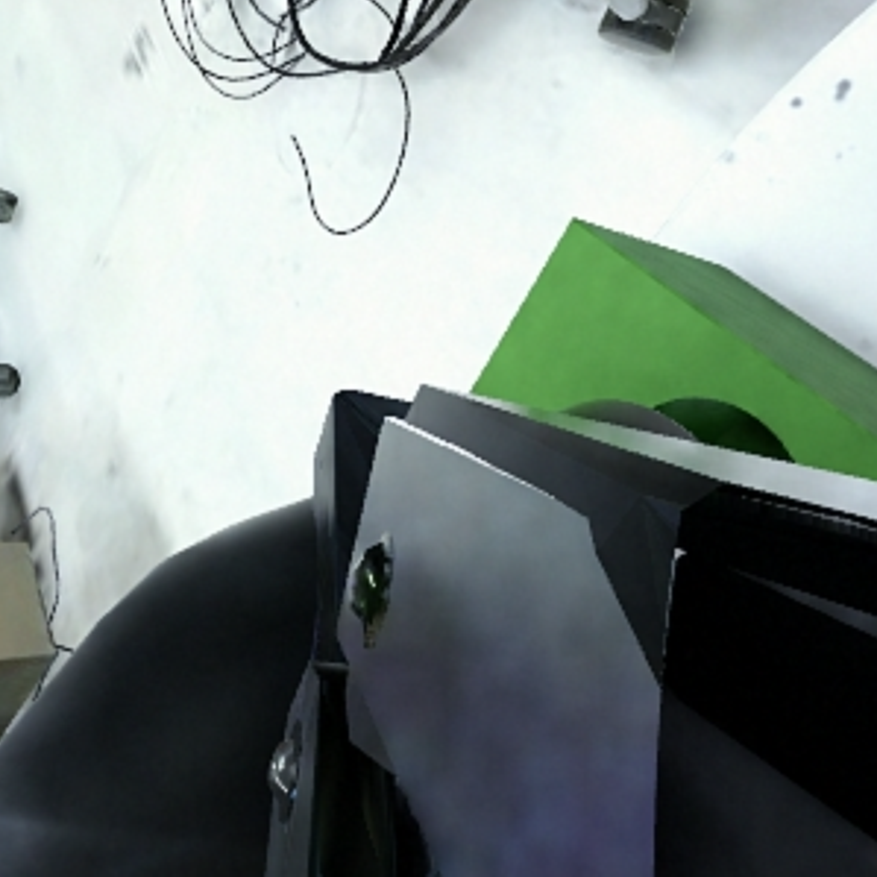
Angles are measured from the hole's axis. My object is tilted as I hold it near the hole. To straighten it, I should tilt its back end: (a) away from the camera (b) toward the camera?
a

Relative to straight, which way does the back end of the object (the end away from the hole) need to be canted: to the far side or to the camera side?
Far side

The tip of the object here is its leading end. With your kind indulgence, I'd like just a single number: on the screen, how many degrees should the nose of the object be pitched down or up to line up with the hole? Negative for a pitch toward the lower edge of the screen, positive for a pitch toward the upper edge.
-15.2°
